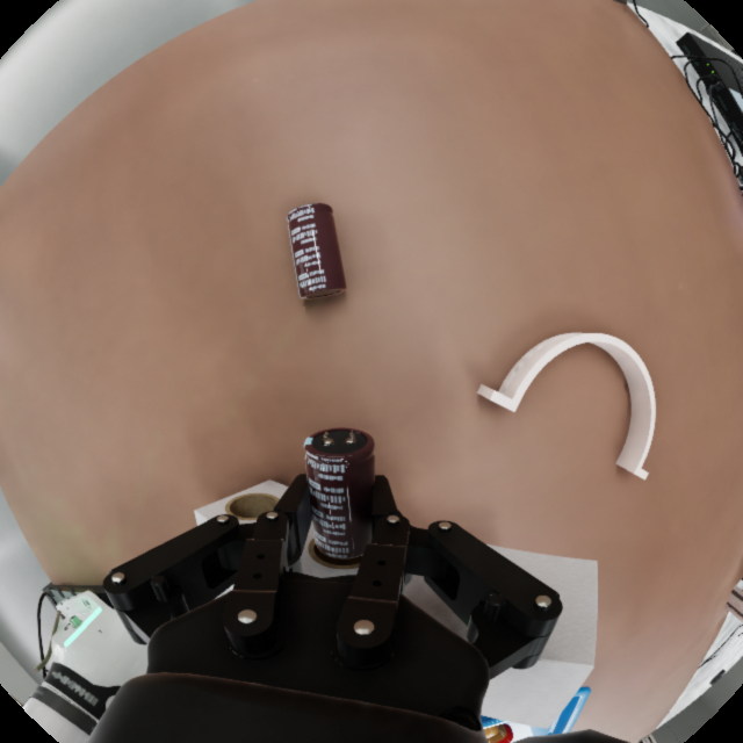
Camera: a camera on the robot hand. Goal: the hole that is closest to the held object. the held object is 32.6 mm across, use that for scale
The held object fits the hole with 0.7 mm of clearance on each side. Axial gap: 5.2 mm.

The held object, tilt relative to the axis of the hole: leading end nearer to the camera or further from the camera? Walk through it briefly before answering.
Leading end at (344, 539)
50 mm back along its center line: (340, 460)
If it were straight, that would be at (341, 454)
The difference has a component of 4.9 px nearer to the camera
At about 0.73 px/mm, that's 4.9 / 0.73 = 6.7 mm
Its rear end leans asin(6.7 / 50) = 8° that way, so its leading end points further from the camera
Answer: Further
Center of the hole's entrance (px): (344, 546)
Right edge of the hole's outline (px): (375, 545)
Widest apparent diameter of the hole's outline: 62 px
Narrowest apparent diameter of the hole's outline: 35 px
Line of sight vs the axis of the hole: 54°
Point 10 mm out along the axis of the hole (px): (344, 532)
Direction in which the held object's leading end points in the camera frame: [0.01, 0.97, 0.24]
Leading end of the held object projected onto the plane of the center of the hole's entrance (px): (345, 546)
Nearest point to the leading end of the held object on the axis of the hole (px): (344, 539)
